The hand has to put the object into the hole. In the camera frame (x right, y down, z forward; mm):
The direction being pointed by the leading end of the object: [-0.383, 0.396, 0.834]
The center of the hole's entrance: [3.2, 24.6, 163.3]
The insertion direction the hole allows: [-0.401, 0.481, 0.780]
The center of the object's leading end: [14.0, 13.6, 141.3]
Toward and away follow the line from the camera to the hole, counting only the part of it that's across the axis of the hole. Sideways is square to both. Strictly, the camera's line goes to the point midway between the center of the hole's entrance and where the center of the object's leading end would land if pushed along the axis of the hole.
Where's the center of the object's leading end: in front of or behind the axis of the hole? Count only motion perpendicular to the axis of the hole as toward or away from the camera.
In front

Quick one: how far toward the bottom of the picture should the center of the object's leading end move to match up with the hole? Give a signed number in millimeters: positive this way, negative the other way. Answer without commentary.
-1.6

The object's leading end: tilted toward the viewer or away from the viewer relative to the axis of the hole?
Away

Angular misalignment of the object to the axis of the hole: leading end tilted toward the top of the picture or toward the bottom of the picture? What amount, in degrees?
3.4° up
